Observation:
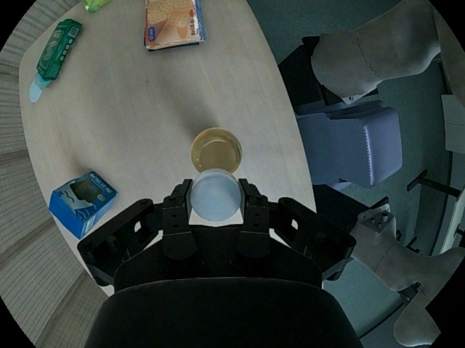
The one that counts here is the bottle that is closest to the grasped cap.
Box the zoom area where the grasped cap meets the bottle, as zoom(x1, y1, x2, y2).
zoom(160, 100, 290, 230)
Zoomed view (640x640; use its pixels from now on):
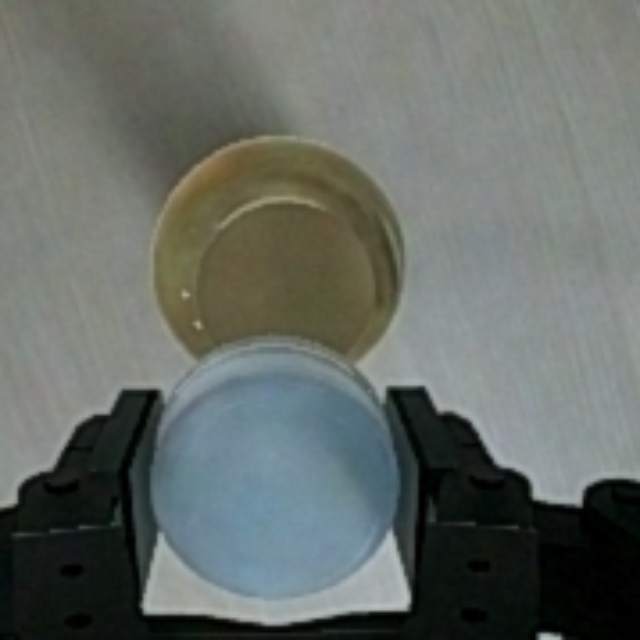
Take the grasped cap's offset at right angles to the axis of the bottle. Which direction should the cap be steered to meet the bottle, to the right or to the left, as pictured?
It should be steered to the right.
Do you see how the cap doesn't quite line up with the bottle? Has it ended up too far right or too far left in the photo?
It's ended up too far left.
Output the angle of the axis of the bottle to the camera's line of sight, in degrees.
8°
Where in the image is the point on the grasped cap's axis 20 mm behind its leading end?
(275, 497)
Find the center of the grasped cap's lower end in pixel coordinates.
(273, 447)
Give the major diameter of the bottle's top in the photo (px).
179 px
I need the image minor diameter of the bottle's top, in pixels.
176 px
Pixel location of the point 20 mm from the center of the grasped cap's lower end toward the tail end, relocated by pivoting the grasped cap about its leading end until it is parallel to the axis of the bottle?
(277, 487)
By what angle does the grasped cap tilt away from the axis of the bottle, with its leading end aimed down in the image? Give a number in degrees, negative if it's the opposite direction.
-5
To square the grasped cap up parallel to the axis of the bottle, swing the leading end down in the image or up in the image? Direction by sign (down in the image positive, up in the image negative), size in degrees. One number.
5
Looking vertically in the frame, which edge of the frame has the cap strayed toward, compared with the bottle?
The bottom edge
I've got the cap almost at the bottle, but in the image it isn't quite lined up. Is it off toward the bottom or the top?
bottom
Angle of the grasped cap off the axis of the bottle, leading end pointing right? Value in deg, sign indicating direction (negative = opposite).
1
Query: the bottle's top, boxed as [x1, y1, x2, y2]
[196, 201, 374, 378]
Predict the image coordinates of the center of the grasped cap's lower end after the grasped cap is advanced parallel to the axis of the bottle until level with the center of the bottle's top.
(270, 410)
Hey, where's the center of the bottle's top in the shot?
(285, 291)
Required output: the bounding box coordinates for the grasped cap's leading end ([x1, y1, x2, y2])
[157, 334, 389, 549]
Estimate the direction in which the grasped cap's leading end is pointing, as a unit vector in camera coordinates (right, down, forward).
[-0.10, -0.30, 0.95]
